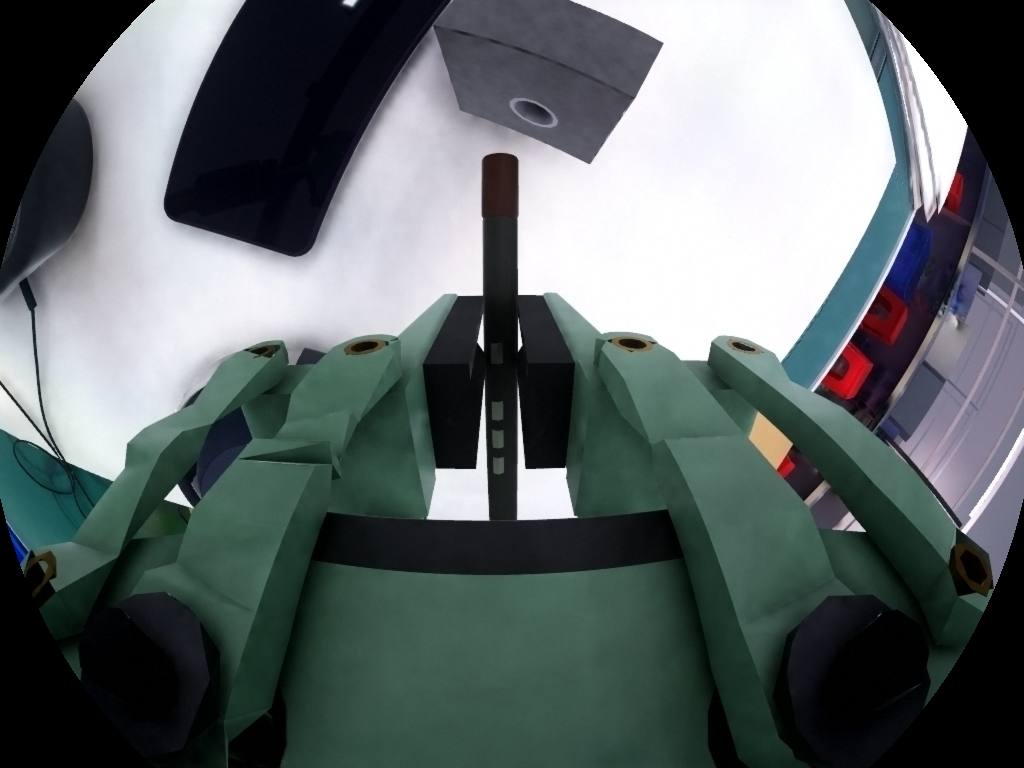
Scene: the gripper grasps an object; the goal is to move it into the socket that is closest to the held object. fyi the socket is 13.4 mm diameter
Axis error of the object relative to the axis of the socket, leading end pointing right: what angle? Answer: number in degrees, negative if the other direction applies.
-25
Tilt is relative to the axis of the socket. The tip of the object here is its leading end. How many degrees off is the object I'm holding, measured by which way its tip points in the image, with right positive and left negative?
-25°
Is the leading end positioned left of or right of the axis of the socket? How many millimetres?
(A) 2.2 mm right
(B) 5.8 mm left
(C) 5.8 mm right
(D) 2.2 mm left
D
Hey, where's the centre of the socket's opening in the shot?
(533, 113)
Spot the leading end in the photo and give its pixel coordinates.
(500, 157)
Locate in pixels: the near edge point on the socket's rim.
(538, 105)
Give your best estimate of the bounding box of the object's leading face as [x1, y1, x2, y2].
[481, 151, 518, 162]
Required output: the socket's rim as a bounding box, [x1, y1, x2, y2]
[514, 100, 553, 124]
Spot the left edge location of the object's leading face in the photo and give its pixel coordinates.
(481, 156)
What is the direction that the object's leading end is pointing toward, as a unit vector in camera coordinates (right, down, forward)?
[0.00, -0.96, -0.28]
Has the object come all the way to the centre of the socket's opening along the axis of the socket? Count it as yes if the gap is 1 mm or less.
No
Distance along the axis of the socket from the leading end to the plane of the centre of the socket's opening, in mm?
19.0 mm
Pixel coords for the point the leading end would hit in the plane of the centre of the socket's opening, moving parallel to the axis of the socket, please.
(527, 110)
